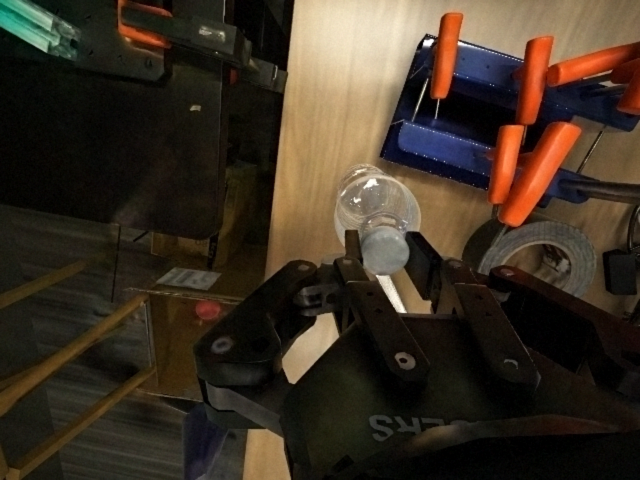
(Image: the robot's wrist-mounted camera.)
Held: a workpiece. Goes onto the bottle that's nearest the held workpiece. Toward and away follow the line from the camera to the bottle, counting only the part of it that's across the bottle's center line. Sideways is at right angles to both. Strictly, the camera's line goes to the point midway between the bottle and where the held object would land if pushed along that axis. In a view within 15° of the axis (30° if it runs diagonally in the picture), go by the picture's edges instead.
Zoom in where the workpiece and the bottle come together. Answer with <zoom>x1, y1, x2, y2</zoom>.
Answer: <zoom>320, 180, 420, 280</zoom>
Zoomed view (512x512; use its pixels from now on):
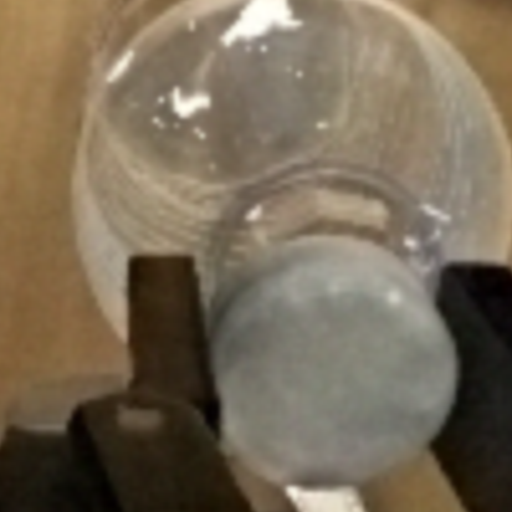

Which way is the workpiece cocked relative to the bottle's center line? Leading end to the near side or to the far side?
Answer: Near side
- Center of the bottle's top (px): (333, 293)
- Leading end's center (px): (314, 342)
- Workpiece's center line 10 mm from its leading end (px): (330, 391)
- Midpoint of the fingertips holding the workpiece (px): (309, 335)
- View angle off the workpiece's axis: 33°
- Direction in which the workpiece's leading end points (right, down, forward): [0.02, -0.50, 0.87]
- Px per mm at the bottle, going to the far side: 8.0
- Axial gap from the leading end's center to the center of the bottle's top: 0.0122 m
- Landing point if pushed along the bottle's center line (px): (302, 306)
